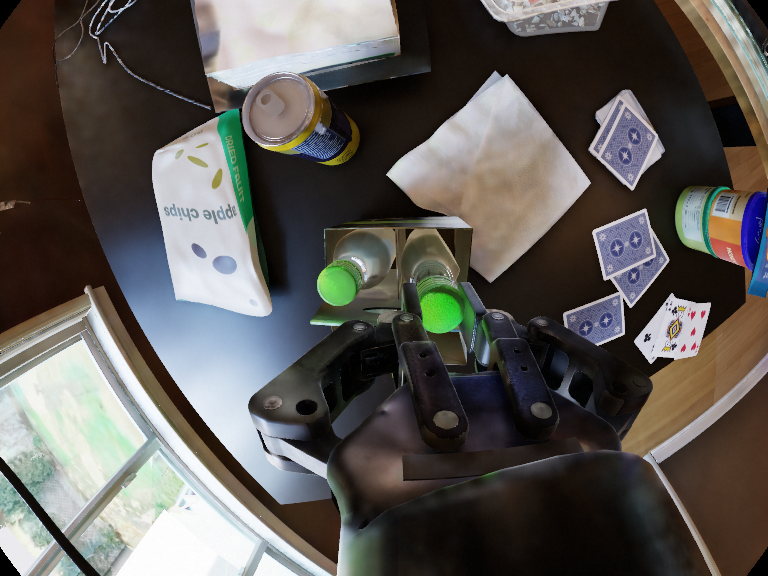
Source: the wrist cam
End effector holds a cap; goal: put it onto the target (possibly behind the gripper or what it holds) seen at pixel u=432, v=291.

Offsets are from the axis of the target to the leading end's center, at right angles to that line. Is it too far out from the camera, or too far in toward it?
Too far in toward the camera, 0.9 mm.
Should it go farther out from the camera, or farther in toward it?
Farther out from the camera, 0.9 mm.
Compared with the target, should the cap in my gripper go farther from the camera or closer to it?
It should go farther from the camera.
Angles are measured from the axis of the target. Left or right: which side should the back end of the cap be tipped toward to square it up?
Left
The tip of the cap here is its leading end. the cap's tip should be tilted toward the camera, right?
no
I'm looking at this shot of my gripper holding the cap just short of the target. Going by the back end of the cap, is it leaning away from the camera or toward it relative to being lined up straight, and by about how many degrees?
Away from the camera, 3°
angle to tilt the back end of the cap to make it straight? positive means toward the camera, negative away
+3°
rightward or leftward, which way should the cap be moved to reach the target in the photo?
leftward
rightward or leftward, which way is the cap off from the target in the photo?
rightward
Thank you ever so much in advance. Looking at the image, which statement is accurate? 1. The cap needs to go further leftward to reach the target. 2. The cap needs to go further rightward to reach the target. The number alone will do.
1
